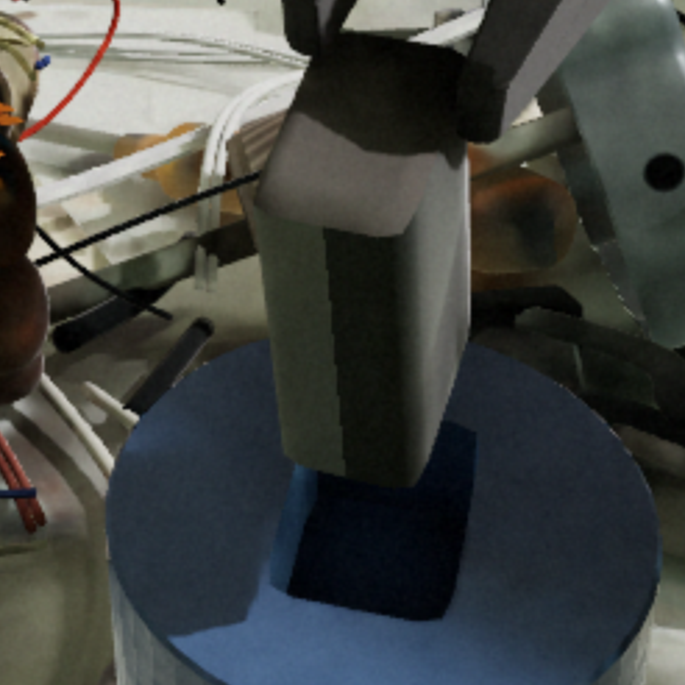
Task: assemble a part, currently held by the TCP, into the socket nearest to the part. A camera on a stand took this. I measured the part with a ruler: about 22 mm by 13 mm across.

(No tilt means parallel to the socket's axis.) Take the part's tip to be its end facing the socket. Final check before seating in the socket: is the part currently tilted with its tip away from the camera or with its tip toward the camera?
It is tilted with its tip 9.4° away from the camera.
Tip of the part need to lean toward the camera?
Yes
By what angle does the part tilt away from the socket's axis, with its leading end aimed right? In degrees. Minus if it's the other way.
3.3
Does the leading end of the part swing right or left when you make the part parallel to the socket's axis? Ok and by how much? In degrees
3.3° left
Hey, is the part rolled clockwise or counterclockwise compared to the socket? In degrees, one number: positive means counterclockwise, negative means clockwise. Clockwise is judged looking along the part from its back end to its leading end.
-6.2
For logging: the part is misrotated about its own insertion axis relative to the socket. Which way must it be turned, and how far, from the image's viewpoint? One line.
counterclockwise 6.2 degrees
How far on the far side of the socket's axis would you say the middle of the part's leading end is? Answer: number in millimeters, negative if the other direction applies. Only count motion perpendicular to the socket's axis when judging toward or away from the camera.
-0.3
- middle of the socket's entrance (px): (376, 506)
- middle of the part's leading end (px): (379, 390)
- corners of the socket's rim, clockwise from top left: (313, 398), (484, 427), (448, 628), (260, 591)
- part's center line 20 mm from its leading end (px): (370, 250)
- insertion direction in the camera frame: [0.10, 0.82, 0.56]
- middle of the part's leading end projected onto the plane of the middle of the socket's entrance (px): (375, 508)
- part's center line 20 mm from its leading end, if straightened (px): (384, 225)
